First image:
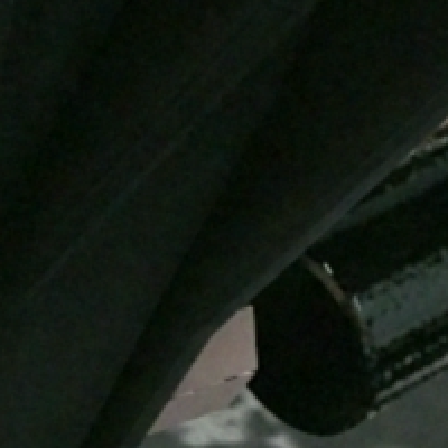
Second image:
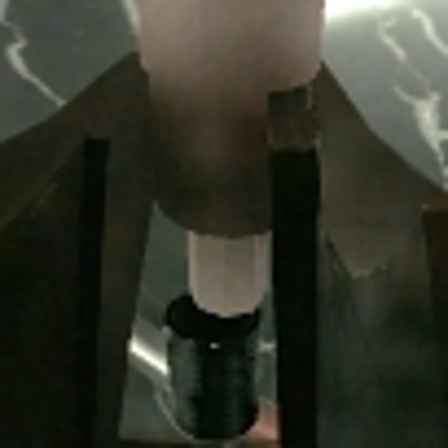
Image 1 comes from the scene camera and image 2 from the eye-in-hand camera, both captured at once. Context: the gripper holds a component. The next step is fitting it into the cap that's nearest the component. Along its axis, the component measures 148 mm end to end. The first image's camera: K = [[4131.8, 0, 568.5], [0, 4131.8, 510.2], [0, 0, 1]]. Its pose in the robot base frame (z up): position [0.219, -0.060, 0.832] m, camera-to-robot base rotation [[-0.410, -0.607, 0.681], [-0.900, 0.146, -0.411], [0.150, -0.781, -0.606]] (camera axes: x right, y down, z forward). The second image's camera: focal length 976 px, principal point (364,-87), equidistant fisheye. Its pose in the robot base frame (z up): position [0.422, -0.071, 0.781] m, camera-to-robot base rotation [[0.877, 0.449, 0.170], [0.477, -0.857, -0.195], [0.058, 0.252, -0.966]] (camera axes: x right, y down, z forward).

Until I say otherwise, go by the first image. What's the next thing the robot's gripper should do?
Tilt the component's back end 7° down in the image and 7° farther from the camera, pivoting on its leading end. Shift the component 4.1 mm down in the image. Then guide it straight in.
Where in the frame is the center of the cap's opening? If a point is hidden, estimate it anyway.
(291,337)
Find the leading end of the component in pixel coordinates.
(197,328)
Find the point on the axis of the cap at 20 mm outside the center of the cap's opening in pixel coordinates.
(108,436)
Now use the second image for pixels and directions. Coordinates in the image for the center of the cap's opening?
(213,314)
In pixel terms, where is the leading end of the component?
(227,289)
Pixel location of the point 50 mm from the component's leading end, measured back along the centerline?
(229,47)
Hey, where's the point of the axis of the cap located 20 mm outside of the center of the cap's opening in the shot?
(212,222)
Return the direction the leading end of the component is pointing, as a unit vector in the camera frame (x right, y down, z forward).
[-0.08, 0.91, 0.40]
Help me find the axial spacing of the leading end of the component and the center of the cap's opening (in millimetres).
8.0 mm
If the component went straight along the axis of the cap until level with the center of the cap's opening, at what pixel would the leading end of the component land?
(227,325)
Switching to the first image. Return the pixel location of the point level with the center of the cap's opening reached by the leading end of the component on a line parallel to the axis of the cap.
(268,290)
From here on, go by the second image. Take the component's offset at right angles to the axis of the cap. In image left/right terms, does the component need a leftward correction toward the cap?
Yes
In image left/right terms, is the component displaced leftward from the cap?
No
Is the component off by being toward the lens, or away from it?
Toward the lens, 3.2 mm.
